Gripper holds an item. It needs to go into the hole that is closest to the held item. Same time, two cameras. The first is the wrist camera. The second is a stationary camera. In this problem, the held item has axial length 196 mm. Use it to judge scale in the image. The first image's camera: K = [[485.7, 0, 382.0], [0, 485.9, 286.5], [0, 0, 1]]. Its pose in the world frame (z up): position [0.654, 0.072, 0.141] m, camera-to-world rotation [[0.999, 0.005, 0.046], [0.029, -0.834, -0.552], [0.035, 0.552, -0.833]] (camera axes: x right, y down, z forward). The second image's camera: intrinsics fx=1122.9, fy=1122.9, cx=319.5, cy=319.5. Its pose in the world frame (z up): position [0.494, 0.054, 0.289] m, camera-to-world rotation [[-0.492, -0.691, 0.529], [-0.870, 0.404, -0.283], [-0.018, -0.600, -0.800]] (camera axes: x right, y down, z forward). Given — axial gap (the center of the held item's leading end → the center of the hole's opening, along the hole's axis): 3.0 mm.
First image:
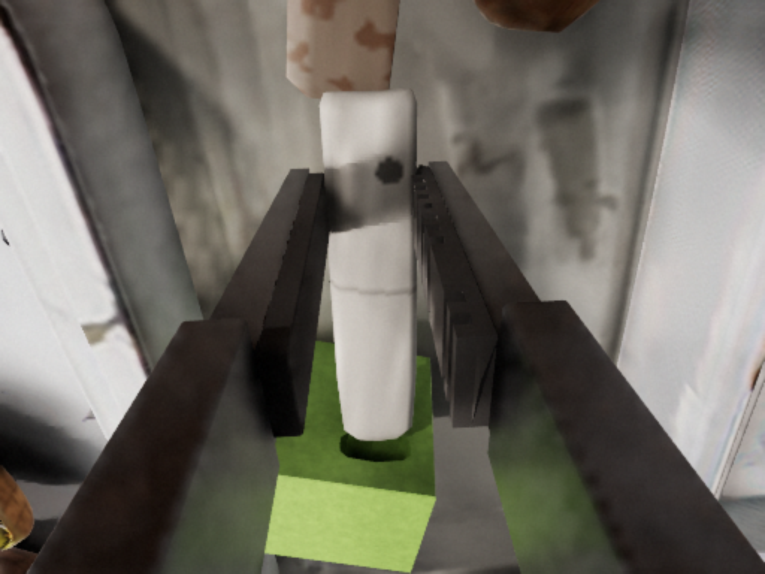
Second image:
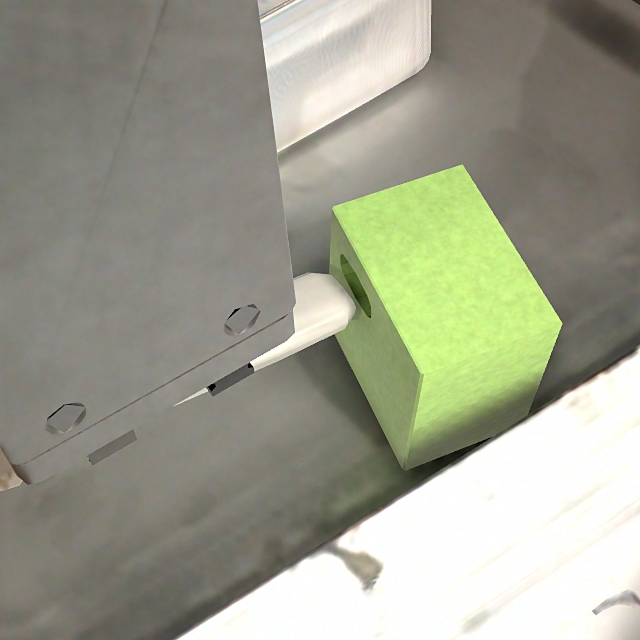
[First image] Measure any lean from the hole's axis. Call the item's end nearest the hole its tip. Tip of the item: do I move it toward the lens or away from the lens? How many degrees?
Toward the lens, 7°
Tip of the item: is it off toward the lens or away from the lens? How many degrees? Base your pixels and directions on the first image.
Away from the lens, 7°
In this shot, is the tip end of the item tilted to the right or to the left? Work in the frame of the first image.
It's tilted to the right.
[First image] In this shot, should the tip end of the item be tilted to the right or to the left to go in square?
It should be tilted to the left.
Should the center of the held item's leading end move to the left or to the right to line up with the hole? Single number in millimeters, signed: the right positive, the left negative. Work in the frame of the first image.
0
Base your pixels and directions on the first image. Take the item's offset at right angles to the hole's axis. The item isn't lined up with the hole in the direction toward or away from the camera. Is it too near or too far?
Too far
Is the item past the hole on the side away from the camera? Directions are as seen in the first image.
Yes
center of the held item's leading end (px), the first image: x=378, y=434
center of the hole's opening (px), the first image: x=375, y=446
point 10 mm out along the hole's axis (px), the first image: x=380, y=423
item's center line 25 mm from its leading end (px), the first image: x=377, y=377
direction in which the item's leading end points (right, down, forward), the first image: [0.00, 0.78, 0.63]
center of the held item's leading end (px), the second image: x=344, y=292
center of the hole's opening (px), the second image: x=355, y=285
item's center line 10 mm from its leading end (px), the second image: x=313, y=305
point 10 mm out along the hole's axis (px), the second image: x=321, y=297
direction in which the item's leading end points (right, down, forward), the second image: [0.85, -0.37, 0.37]
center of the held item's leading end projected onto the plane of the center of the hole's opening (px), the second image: x=354, y=288
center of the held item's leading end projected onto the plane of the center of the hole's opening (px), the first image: x=376, y=440
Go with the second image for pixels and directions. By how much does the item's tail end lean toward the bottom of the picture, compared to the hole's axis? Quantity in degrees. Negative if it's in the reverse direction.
4
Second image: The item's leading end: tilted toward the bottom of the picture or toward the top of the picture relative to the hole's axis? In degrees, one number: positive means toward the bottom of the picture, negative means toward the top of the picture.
-4
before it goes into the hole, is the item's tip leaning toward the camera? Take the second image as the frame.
no
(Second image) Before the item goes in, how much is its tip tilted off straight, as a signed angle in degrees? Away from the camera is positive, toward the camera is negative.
+9°
